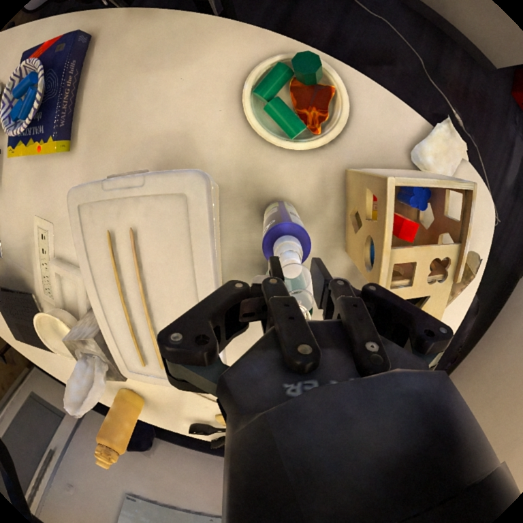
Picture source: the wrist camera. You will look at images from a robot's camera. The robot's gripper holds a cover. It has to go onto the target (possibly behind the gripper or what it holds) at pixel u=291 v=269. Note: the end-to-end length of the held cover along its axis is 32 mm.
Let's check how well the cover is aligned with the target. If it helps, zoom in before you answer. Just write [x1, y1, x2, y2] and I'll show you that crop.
[260, 230, 360, 330]
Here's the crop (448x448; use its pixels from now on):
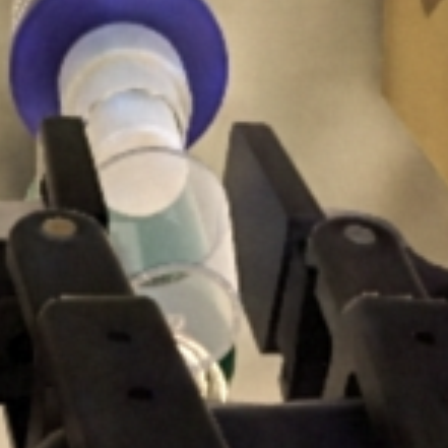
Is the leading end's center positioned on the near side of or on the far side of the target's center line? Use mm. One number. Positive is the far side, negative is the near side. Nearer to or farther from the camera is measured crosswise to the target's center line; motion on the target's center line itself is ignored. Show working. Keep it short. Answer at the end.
Leading end at (149, 218), target at (140, 175)
Gap along the axis ≈ 21.9 mm
Pushed straight on, it lands at (138, 160)
Its miss has a component of 14.6 px to the near side
Scale that way ≈ 4.96 px/mm
Offset = 14.6 / 4.96 = 2.9 mm
Answer: -2.9
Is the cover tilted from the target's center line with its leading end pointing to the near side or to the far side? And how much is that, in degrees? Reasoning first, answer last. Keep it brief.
If it were straight, the cover would be seen about 29° from end-on
It's seen about 28° from end-on
Its back end leans 29 - 28 = 1° to the near side, so its leading end points to the far side
Answer: 1 deg to the far side
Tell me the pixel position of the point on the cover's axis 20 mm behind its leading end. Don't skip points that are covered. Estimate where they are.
(164, 281)
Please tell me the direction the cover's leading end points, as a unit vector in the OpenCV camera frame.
[0.01, -0.40, 0.92]
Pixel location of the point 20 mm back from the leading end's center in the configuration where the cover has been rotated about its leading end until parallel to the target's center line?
(162, 282)
